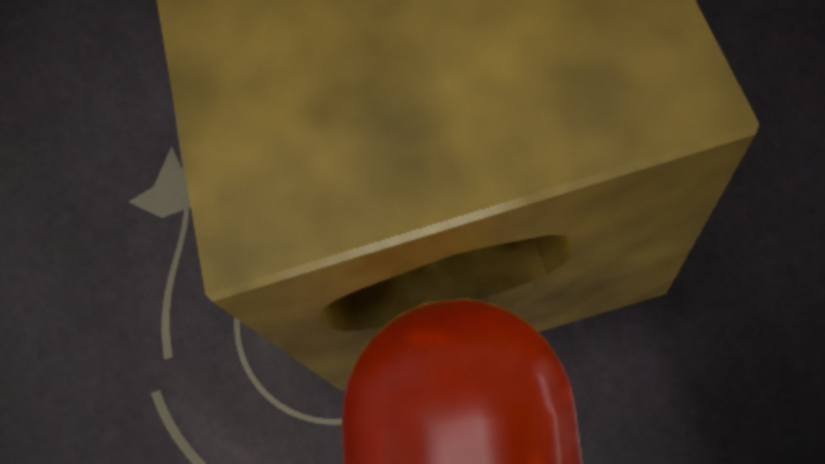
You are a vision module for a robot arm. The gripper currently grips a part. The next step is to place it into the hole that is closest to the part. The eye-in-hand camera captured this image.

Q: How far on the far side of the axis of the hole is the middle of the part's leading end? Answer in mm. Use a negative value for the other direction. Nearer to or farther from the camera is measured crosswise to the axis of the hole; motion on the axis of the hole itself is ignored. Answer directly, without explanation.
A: 0.4
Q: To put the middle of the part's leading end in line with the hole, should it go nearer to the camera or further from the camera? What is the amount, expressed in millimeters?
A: 0.4 mm nearer
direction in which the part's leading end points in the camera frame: [-0.06, -0.94, 0.35]
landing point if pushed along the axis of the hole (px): (444, 287)
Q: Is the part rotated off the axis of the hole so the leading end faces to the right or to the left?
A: right
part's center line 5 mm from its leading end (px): (453, 359)
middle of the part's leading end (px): (448, 302)
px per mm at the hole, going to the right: 11.3
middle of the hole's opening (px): (448, 285)
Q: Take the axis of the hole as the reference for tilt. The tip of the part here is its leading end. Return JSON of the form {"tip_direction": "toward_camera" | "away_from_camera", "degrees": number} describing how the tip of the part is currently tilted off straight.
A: {"tip_direction": "toward_camera", "degrees": 1.6}
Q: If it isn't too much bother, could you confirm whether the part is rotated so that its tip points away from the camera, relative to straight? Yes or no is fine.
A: No
